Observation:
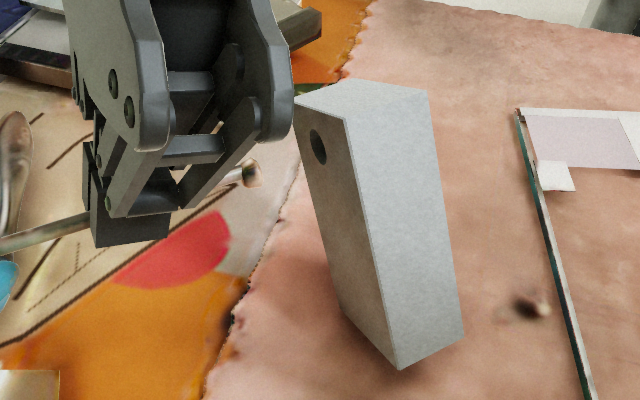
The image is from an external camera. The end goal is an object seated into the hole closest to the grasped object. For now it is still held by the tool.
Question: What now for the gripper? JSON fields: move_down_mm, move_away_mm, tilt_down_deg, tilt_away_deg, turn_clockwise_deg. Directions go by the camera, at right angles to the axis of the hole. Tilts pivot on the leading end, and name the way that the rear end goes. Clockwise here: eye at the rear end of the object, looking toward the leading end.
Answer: {"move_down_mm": -0.7, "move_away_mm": -8.9, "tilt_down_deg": 2, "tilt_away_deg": 1, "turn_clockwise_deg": 0}

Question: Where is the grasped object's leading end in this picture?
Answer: (258, 170)

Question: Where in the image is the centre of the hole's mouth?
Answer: (317, 147)

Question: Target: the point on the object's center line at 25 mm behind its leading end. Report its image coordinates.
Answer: (174, 197)

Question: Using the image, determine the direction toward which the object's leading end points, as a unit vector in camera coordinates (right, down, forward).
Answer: [0.90, -0.31, 0.32]

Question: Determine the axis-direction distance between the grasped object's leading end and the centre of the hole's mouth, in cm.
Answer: 1.64

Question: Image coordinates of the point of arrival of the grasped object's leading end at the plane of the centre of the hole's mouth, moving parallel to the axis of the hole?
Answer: (309, 152)
